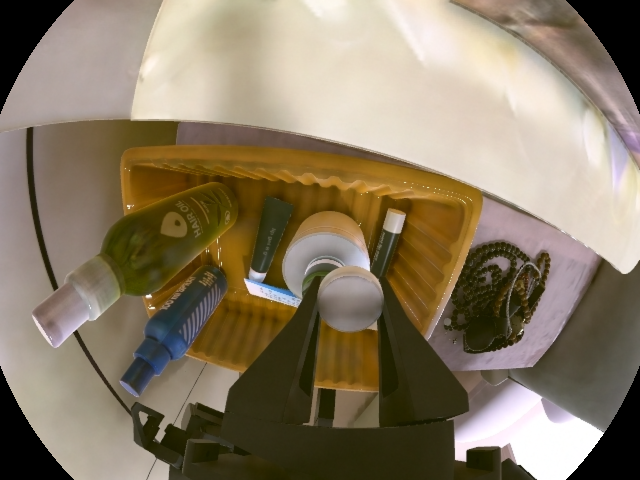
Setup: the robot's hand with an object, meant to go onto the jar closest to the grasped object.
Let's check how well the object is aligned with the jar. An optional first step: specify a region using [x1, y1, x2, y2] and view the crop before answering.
[280, 180, 450, 350]
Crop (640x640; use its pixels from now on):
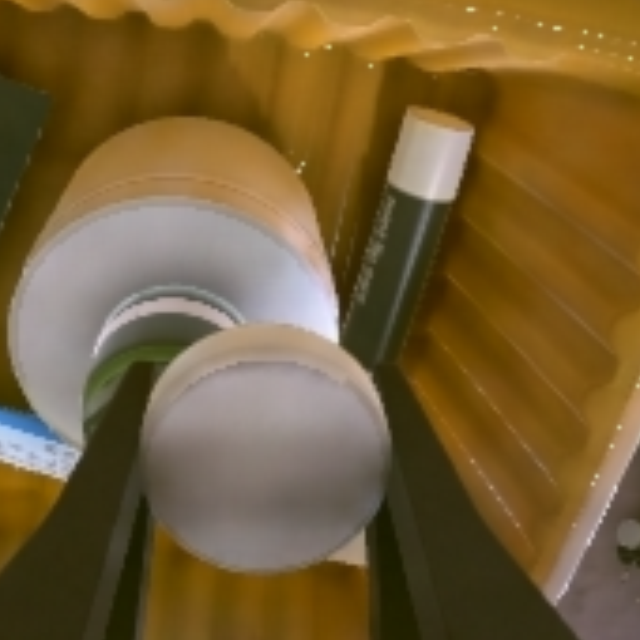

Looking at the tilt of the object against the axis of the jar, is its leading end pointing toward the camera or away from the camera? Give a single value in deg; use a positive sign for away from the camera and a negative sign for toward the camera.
+11

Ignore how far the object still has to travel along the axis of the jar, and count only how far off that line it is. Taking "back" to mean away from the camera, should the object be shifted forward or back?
back

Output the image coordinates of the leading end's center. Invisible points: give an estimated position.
(264,437)

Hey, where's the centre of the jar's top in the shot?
(164,453)

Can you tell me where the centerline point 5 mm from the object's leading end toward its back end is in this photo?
(264,453)

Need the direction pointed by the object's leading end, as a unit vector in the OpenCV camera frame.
[0.10, -0.19, 0.98]

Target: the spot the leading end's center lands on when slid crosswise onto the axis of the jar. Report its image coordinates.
(156,512)

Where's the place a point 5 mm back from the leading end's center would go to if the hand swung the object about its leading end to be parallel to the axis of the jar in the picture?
(264,460)

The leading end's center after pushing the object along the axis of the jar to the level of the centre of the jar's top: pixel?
(262,381)

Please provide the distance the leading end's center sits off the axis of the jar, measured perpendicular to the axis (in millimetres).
19.8
